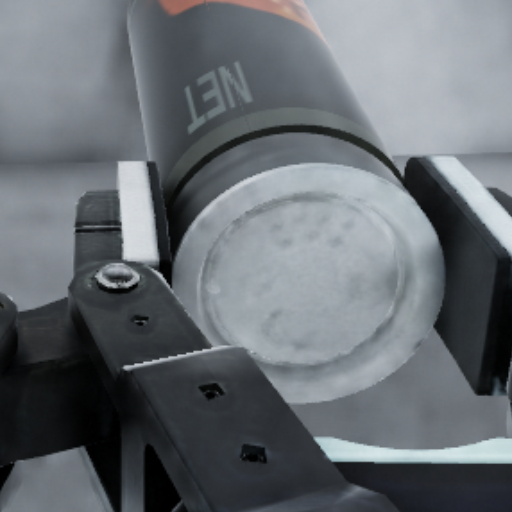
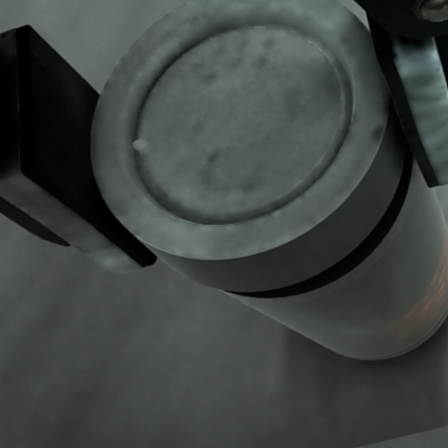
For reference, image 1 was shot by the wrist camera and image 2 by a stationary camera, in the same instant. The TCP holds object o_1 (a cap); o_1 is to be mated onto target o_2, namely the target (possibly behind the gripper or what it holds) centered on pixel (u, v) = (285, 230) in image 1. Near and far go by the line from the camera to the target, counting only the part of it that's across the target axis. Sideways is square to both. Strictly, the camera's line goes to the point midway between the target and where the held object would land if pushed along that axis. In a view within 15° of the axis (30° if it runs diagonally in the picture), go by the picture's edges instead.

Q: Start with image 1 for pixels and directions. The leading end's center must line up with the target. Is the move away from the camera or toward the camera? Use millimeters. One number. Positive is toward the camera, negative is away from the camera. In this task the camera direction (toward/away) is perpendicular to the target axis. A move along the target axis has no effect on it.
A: 0

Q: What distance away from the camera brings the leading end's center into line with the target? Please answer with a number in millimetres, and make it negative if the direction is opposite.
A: 0

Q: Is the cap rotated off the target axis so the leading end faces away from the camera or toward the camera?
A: away

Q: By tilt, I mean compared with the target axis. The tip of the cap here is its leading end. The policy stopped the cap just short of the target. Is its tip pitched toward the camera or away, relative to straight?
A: Its tip is pitched away from the camera.

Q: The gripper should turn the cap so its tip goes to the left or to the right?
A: So the tip goes to the right.

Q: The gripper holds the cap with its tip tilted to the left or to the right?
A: The tip is tilted to the left.

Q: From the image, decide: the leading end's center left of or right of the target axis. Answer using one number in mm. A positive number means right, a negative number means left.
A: -1

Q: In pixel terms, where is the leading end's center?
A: (287, 249)

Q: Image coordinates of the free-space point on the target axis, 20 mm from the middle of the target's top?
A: (311, 312)

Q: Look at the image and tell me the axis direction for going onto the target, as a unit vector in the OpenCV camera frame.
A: [0.03, -0.51, 0.86]

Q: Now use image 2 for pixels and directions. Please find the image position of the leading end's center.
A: (263, 154)

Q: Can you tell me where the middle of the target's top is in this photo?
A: (274, 159)

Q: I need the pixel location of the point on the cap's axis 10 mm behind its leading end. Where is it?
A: (239, 119)

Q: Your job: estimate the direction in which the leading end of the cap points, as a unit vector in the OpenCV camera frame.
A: [0.26, 0.45, 0.86]

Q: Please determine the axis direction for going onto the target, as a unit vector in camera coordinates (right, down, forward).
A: [0.23, 0.30, 0.93]

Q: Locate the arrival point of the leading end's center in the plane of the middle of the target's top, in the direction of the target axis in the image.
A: (272, 163)

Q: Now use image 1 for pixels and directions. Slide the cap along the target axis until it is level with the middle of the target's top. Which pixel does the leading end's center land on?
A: (282, 232)
